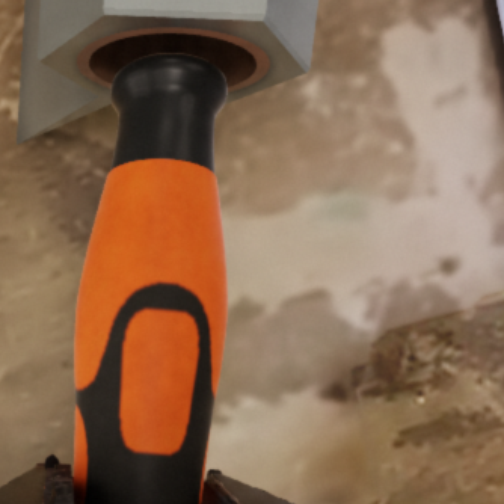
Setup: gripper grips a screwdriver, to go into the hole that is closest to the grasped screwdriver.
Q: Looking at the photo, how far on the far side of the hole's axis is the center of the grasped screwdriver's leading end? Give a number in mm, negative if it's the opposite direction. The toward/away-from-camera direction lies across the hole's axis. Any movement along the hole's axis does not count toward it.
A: -0.8

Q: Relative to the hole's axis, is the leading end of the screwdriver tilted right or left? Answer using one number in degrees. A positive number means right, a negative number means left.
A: -0.8

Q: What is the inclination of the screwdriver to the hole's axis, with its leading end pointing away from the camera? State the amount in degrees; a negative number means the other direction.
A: 9.2

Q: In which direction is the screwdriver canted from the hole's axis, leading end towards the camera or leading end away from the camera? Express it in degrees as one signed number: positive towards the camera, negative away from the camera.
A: -9.2

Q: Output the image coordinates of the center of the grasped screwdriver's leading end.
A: [169, 75]

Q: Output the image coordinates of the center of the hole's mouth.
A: [171, 67]

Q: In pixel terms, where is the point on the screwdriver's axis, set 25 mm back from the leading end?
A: [155, 259]

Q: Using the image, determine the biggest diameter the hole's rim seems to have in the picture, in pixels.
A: 168

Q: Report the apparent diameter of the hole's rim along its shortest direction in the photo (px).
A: 61

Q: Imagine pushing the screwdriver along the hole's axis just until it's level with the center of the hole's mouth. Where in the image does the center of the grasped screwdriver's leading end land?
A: [170, 64]

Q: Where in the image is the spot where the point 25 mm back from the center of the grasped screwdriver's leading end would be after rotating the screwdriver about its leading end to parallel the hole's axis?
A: [152, 264]
